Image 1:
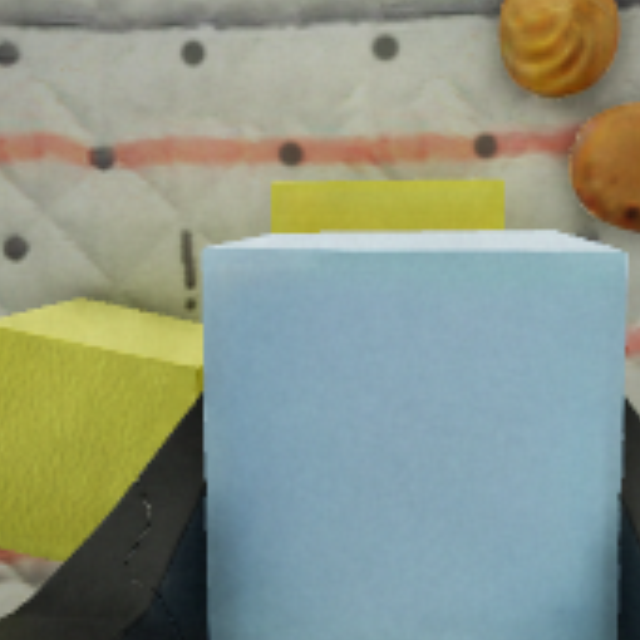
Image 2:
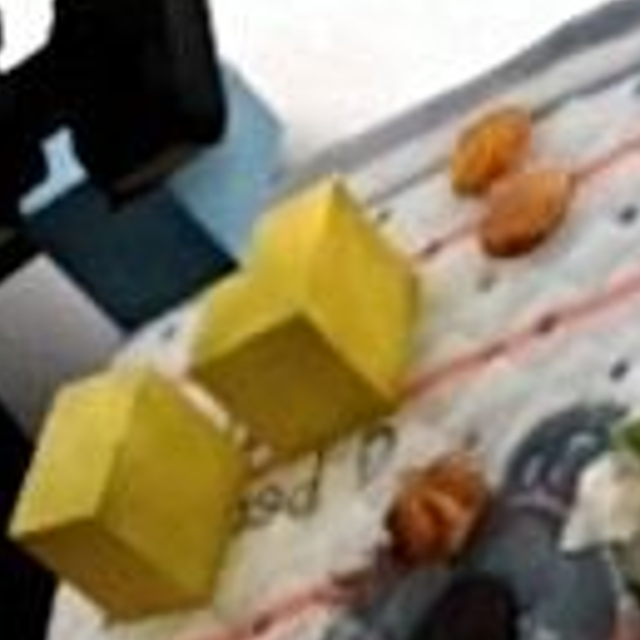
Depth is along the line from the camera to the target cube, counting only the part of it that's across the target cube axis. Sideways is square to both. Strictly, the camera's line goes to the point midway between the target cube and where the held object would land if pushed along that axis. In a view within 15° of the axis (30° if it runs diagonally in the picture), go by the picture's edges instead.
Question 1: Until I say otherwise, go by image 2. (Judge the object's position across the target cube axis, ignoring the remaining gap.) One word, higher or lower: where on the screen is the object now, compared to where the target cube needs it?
lower

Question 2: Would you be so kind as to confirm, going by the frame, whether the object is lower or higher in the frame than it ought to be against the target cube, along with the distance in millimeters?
Lower, 3.6 mm

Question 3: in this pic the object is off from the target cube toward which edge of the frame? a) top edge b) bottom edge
b

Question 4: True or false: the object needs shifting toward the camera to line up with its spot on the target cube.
False

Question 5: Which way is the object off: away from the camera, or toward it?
toward

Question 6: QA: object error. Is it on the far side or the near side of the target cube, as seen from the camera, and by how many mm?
Near side, 14.5 mm
